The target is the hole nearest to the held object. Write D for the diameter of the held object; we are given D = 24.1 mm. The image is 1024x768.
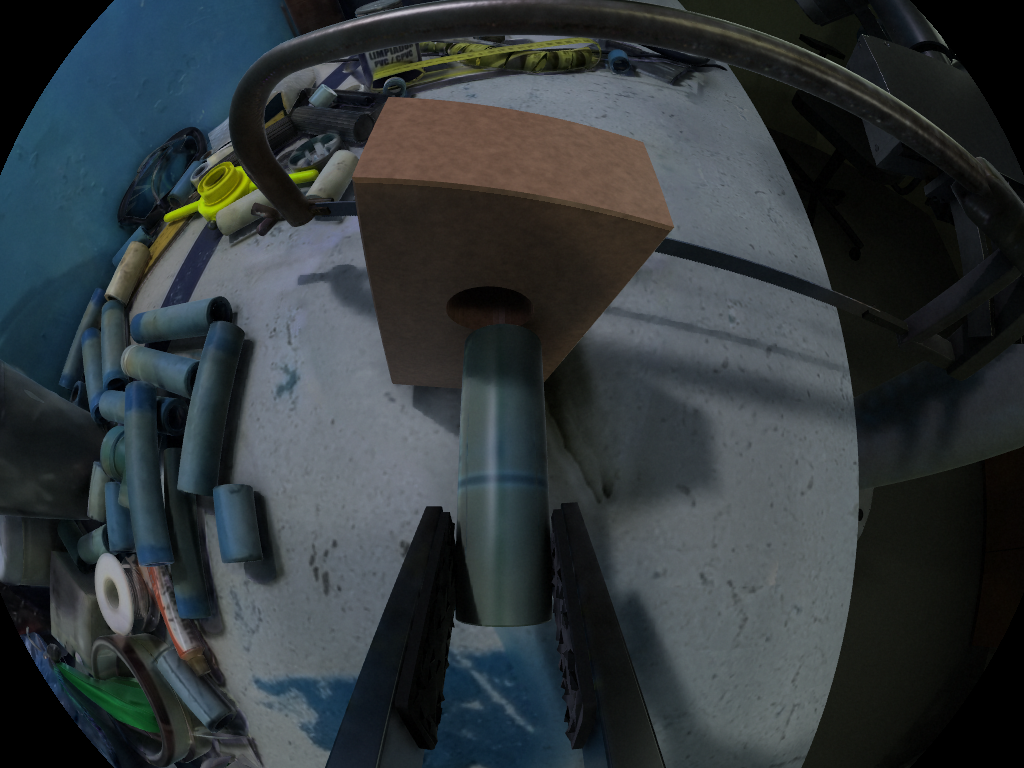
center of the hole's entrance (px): (489, 311)
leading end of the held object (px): (502, 345)
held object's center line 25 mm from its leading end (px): (502, 419)
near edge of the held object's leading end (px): (503, 322)
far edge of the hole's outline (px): (490, 331)
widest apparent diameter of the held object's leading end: 77 px
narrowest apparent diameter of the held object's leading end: 42 px
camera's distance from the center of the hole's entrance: 11.0 cm
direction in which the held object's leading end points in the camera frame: [-0.01, -0.89, 0.46]
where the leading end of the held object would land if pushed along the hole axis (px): (503, 333)
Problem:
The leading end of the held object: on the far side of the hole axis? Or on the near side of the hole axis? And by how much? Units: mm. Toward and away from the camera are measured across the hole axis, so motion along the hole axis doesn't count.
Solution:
13.9 mm to the far side
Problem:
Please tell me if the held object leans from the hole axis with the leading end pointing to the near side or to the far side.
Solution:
far side
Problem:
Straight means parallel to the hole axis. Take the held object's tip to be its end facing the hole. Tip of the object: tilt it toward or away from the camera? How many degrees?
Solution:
Toward, 8.0°
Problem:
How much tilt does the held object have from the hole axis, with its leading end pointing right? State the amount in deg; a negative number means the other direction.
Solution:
-0.2
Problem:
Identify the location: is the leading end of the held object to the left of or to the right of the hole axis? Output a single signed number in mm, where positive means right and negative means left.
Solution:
+4.1
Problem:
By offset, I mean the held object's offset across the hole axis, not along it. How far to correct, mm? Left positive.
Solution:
4.1 mm
